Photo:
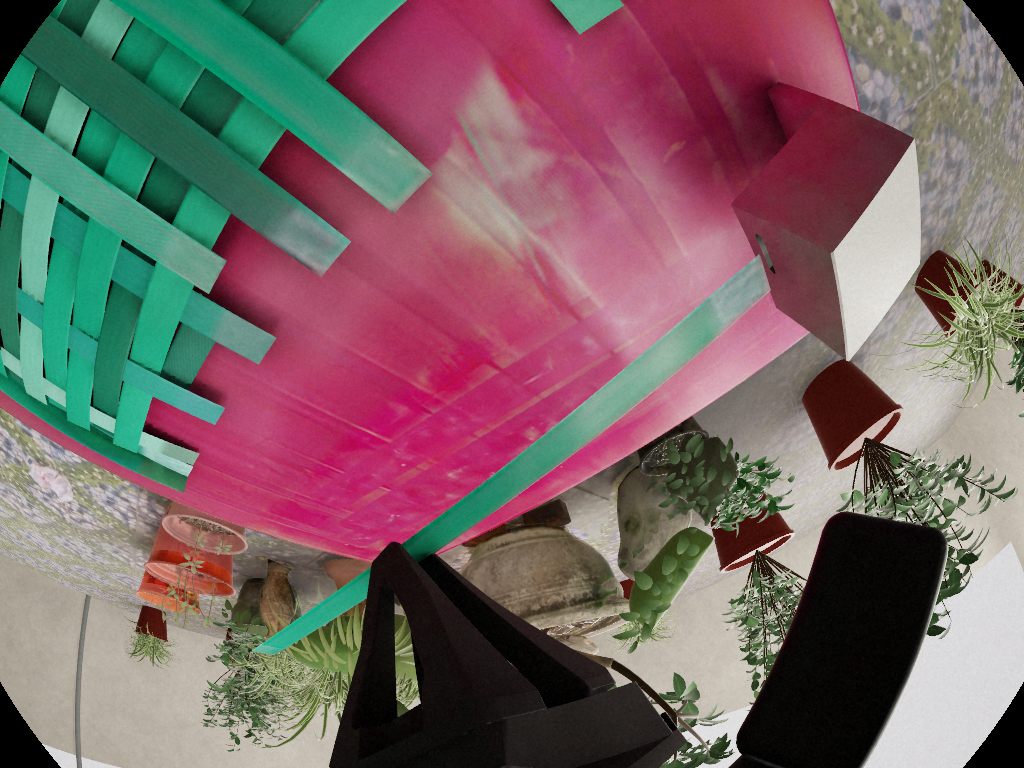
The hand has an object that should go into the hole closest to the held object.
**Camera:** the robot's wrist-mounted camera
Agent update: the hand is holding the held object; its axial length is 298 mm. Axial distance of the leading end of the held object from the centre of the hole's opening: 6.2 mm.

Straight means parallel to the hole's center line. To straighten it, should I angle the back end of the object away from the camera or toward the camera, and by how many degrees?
Away from the camera, 2 degrees
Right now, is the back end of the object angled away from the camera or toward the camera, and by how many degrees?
Toward the camera, 2 degrees
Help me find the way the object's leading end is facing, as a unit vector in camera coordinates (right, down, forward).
[0.72, -0.64, -0.26]
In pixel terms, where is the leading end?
(765, 273)
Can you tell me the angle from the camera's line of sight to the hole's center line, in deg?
68 degrees
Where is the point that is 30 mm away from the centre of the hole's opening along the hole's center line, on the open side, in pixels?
(700, 326)
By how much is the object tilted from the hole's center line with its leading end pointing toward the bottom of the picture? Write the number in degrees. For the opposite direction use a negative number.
4
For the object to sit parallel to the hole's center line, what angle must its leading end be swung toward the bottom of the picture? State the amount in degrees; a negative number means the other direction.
-4
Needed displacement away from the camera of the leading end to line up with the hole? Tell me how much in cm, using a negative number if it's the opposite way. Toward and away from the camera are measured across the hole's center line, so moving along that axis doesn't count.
0.46
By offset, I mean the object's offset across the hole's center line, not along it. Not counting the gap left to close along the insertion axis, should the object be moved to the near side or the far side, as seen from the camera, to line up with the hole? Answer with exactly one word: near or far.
far
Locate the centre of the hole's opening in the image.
(766, 255)
